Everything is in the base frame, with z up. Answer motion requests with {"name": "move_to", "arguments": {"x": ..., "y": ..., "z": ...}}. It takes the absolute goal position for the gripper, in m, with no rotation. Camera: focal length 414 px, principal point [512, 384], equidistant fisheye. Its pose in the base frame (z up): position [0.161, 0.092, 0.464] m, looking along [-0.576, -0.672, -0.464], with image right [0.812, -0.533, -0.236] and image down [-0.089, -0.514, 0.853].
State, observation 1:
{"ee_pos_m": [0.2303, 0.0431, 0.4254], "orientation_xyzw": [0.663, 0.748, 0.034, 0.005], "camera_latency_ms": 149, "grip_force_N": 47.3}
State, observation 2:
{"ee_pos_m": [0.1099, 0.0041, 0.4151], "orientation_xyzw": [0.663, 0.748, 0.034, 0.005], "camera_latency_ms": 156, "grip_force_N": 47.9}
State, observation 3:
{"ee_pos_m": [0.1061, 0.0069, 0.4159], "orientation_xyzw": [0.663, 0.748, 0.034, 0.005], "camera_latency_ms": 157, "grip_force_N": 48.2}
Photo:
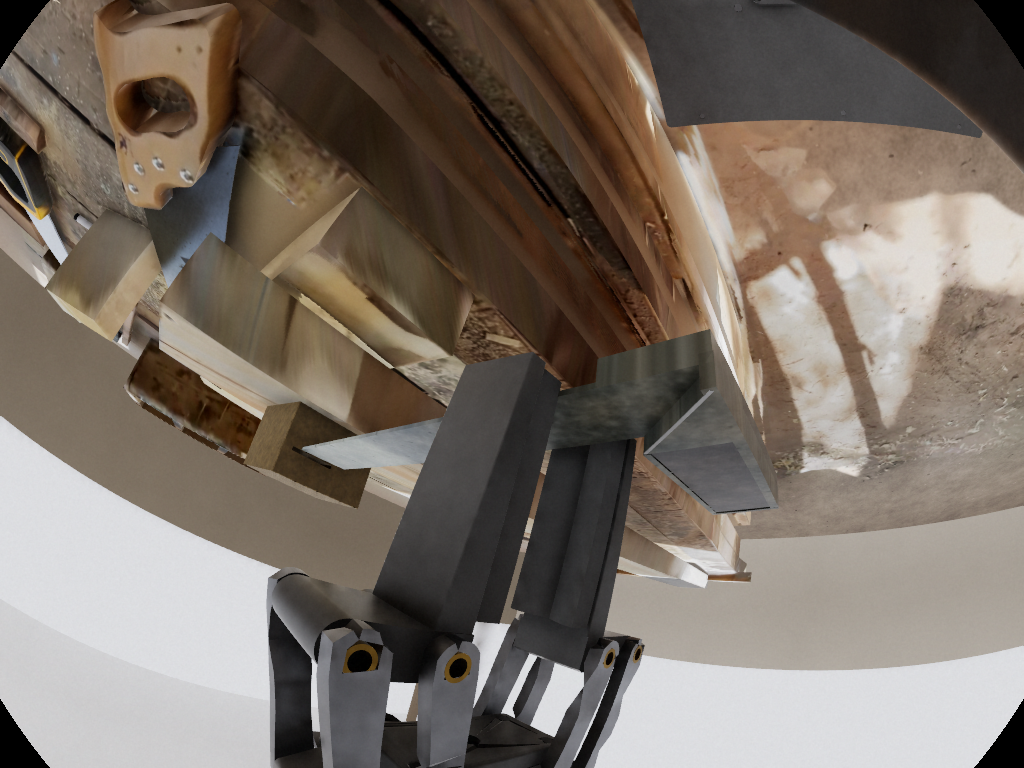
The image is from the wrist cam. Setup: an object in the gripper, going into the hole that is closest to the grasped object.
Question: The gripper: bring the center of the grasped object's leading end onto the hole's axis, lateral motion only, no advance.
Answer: {"name": "move_to", "arguments": {"x": 0.1061, "y": 0.0050, "z": 0.4157}}
